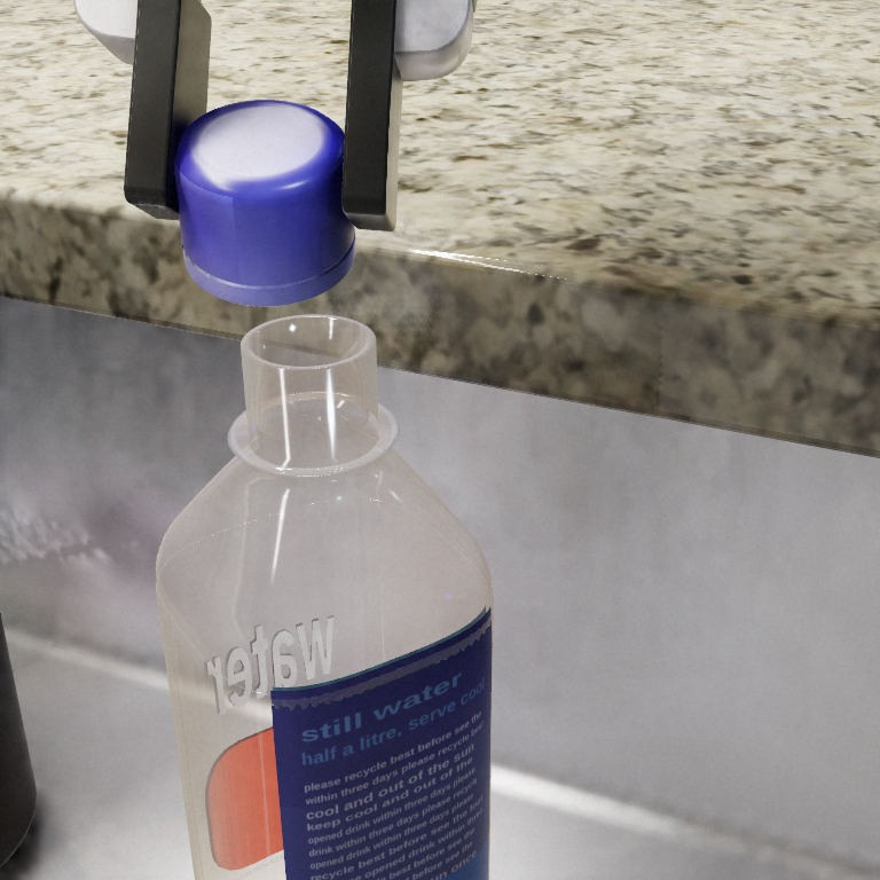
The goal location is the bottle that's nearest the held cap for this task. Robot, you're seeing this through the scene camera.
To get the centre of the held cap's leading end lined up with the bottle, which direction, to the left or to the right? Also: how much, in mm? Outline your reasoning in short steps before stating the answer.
Leading end at (270, 252), bottle at (308, 341)
Gap along the axis ≈ 18.1 mm
Pushed straight on, it lands at (277, 344)
Its miss has a component of 31.8 px to the left
Scale that way ≈ 5.39 px/mm
Offset = 31.8 / 5.39 = 5.9 mm
Answer: 5.9 mm right
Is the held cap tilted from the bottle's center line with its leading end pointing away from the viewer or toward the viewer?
Away
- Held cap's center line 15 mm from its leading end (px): (264, 182)
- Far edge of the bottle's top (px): (306, 314)
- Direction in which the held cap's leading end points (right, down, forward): [-0.02, 0.70, 0.71]
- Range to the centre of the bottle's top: 24.9 cm
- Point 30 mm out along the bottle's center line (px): (299, 185)
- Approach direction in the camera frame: [0.01, 0.88, 0.48]
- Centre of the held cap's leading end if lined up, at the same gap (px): (303, 249)
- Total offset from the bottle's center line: 5.9 mm
